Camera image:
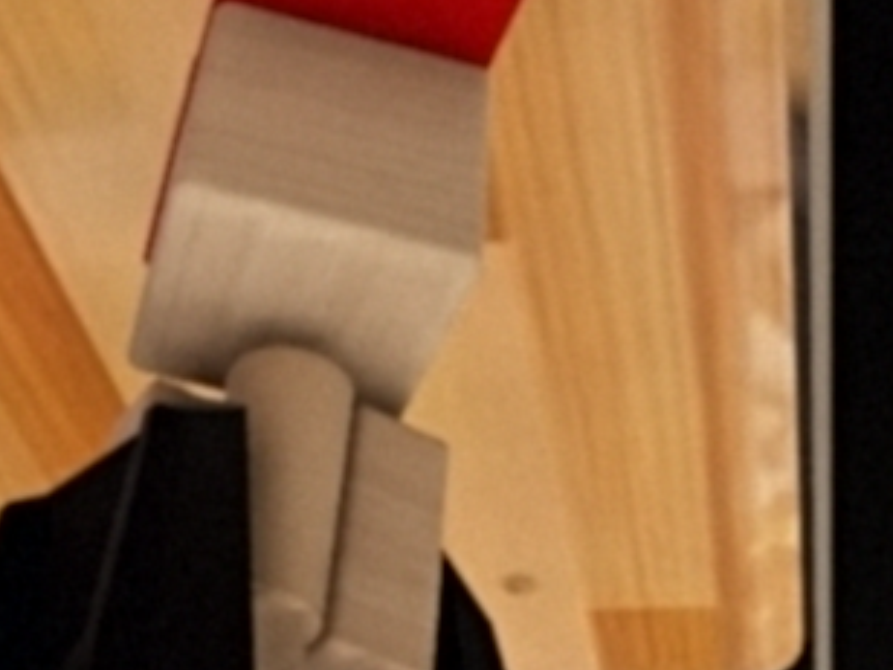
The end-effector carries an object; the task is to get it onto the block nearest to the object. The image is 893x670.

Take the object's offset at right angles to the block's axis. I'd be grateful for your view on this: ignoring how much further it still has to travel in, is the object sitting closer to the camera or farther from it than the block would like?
farther

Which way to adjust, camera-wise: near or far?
Near.

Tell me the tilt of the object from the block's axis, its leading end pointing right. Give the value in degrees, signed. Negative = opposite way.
+1

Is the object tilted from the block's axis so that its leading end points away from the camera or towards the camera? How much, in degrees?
2 degrees towards

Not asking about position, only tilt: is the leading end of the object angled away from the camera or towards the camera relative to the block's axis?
towards
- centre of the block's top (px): [292, 326]
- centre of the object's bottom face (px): [280, 431]
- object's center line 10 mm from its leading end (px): [265, 515]
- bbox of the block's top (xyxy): [123, 190, 486, 441]
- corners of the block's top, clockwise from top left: [172, 190], [486, 268], [394, 441], [123, 376]
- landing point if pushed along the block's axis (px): [283, 405]
